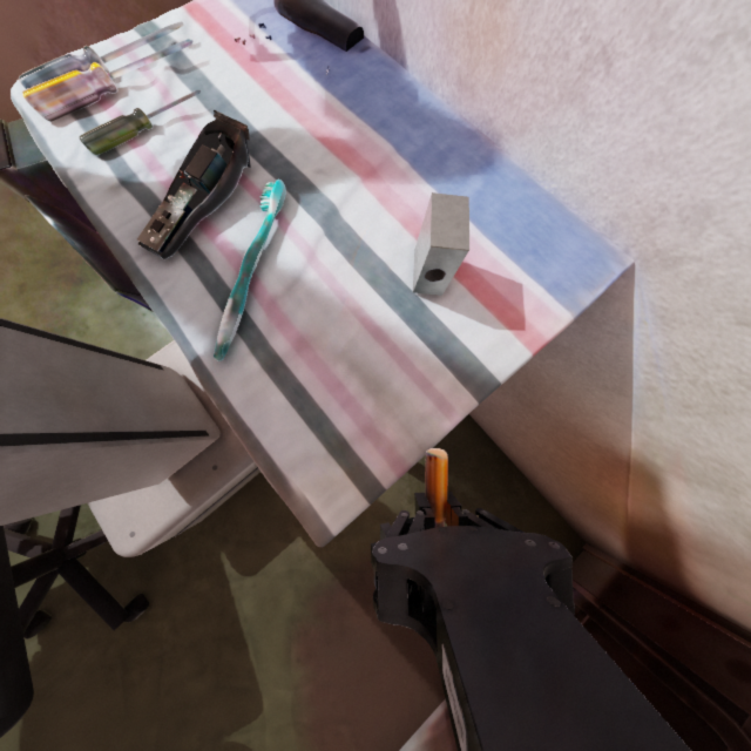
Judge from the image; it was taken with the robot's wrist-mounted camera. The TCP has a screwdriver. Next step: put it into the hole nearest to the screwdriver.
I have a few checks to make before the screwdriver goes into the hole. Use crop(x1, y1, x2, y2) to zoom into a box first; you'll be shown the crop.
crop(280, 220, 620, 560)
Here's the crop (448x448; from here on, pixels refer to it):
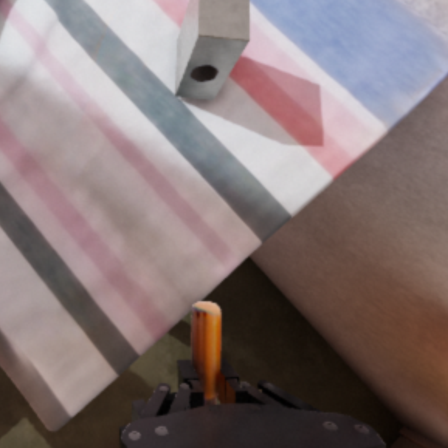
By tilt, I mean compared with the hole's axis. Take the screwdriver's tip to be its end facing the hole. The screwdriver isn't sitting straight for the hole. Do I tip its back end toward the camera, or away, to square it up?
Toward
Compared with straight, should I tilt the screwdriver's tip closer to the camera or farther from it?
Farther from the camera.
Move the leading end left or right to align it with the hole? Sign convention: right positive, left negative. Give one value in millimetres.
-3
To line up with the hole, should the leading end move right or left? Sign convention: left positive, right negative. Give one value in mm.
3
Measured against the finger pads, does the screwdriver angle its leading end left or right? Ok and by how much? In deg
right, 1°
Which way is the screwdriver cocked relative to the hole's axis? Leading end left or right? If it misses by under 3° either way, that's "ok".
ok
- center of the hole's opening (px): (204, 73)
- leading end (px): (206, 303)
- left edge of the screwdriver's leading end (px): (193, 302)
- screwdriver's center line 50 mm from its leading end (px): (205, 395)
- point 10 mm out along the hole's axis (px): (203, 88)
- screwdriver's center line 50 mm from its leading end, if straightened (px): (204, 408)
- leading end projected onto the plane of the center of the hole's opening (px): (209, 75)
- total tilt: 15°
